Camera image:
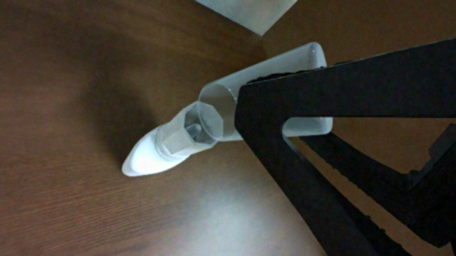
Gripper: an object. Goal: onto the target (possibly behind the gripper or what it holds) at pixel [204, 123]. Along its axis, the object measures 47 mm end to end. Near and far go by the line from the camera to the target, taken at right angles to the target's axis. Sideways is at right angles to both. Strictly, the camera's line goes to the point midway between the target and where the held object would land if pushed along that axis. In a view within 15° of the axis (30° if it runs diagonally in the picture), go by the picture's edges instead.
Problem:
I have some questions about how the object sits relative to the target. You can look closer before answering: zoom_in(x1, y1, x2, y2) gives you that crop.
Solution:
zoom_in(140, 60, 270, 190)
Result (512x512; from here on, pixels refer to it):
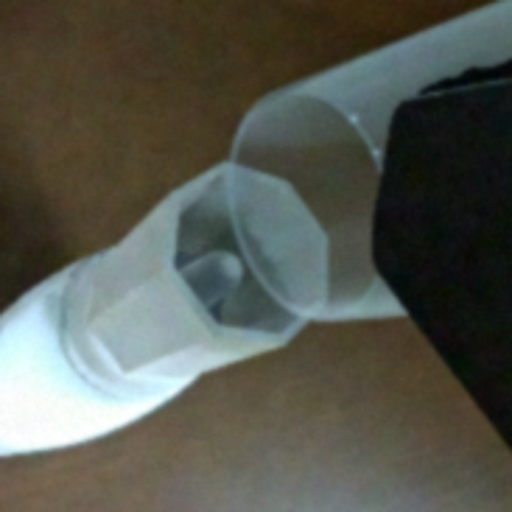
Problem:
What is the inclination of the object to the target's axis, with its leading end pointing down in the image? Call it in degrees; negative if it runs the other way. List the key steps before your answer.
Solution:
Leading end at (321, 204)
10 mm back along its center line: (380, 190)
If it were straight, that would be at (368, 174)
The difference has a component of 20.0 px down in the image
At about 8.17 px/mm, that's 20.0 / 8.17 = 2.4 mm
Its tail end leans asin(2.4 / 10) = 14° that way, so its leading end points up in the image
Final answer: -14
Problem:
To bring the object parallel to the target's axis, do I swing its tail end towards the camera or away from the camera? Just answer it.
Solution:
towards
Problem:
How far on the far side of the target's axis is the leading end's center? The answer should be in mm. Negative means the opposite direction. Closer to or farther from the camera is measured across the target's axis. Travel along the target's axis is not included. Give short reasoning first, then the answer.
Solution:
Leading end at (321, 204), target at (254, 251)
Gap along the axis ≈ 6.5 mm
Pushed straight on, it lands at (295, 220)
Its miss has a component of 51.8 px away from the camera
Scale that way ≈ 5.8 px/mm
Offset = 51.8 / 5.8 = 8.9 mm
Final answer: 8.9
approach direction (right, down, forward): [-0.60, 0.27, 0.75]
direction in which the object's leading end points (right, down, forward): [-0.75, 0.09, 0.65]
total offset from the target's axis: 9.0 mm
